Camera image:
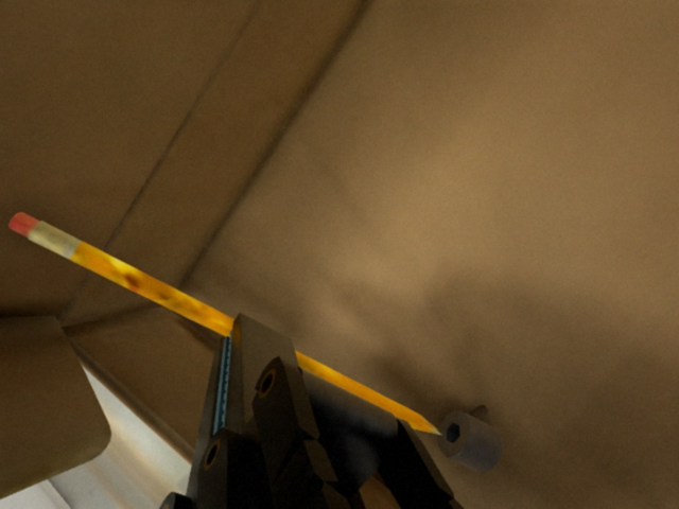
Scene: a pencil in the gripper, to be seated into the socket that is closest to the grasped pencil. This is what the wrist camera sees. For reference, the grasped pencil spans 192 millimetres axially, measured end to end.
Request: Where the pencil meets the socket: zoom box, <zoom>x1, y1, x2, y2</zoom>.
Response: <zoom>370, 380, 480, 490</zoom>
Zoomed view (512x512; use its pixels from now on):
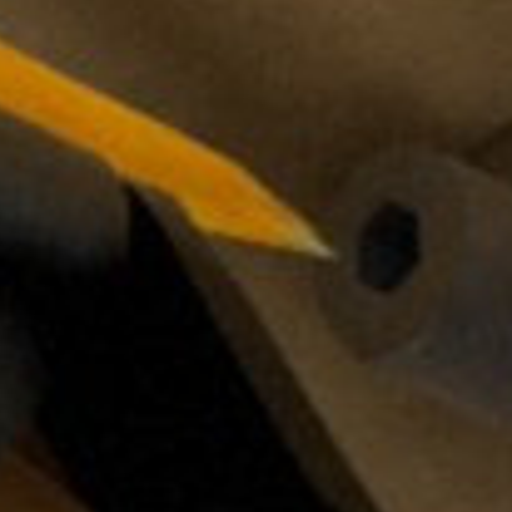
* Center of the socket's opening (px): [388, 247]
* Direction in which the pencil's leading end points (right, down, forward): [0.78, 0.51, 0.37]
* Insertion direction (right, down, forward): [0.83, 0.50, 0.26]
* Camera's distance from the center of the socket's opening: 21.9 cm
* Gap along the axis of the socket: 2.9 mm
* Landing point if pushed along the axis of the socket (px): [360, 265]
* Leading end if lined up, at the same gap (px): [366, 236]
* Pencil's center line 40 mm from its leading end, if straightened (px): [26, 99]

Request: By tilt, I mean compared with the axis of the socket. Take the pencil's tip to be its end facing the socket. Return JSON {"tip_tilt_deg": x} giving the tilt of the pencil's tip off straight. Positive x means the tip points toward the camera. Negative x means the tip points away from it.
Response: {"tip_tilt_deg": -7}

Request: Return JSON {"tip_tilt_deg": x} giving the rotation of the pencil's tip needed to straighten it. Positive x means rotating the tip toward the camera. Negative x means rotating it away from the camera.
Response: {"tip_tilt_deg": 7}

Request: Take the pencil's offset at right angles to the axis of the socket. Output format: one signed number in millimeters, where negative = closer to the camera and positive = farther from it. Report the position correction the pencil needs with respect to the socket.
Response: -3.0

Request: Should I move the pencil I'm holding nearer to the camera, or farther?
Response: I should move it nearer.
